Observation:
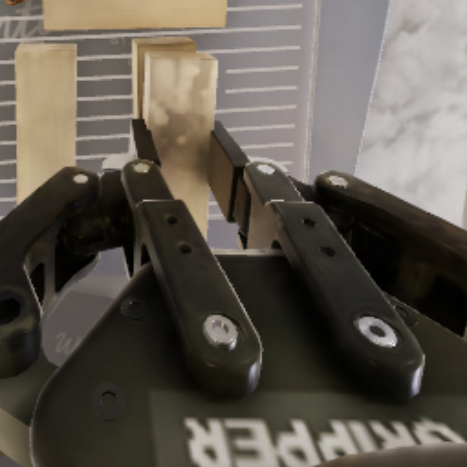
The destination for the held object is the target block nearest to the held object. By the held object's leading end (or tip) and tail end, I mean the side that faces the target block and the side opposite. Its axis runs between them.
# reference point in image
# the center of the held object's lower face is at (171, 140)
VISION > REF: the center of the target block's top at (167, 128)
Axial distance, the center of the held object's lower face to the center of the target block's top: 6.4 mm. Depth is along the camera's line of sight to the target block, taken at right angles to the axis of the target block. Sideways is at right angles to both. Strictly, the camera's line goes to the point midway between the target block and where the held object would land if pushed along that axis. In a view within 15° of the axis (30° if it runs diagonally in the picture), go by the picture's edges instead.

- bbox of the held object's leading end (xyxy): [138, 51, 207, 224]
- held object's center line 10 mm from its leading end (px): (177, 150)
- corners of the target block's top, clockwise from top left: (135, 44), (197, 41), (195, 205), (138, 209)
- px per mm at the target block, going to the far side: 2.1
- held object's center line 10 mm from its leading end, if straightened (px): (178, 151)
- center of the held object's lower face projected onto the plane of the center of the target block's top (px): (168, 133)
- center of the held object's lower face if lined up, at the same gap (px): (170, 135)

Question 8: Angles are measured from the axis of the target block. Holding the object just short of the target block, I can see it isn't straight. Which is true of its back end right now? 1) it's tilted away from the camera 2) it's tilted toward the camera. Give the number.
2

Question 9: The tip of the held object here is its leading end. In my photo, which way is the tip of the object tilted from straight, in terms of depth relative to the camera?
Away from the camera

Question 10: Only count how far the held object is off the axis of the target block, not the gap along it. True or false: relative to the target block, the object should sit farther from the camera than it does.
False

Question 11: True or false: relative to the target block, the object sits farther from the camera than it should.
True

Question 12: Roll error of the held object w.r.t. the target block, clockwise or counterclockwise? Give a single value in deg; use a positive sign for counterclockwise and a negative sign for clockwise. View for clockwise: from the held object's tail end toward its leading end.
-4
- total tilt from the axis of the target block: 4 deg
